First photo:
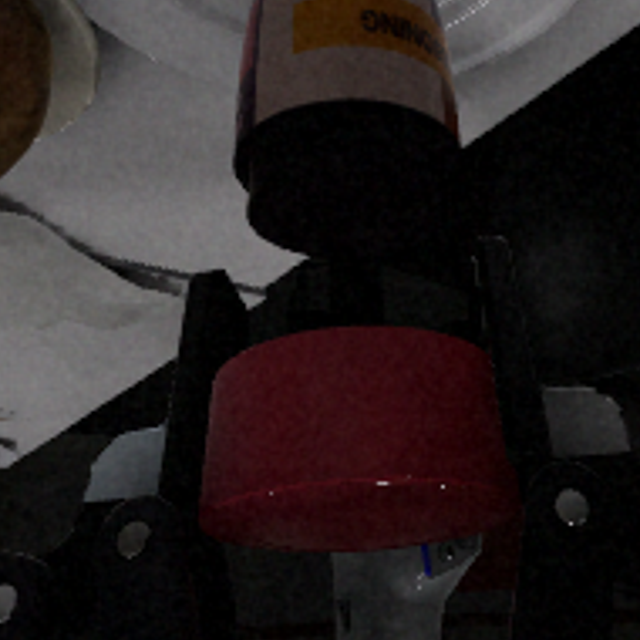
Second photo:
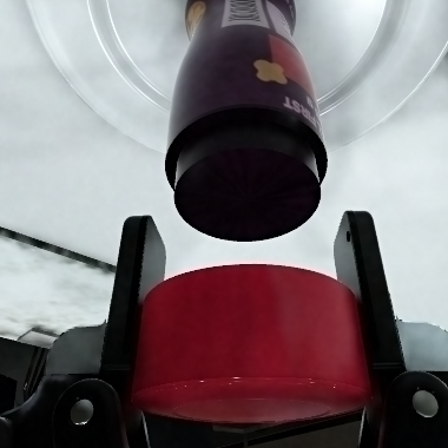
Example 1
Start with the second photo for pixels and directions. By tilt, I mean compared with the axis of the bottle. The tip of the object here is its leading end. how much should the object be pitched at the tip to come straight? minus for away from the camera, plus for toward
-5.2°
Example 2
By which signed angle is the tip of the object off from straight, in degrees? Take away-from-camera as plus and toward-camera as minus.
-5.2°
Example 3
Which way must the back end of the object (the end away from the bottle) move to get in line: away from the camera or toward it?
Toward it
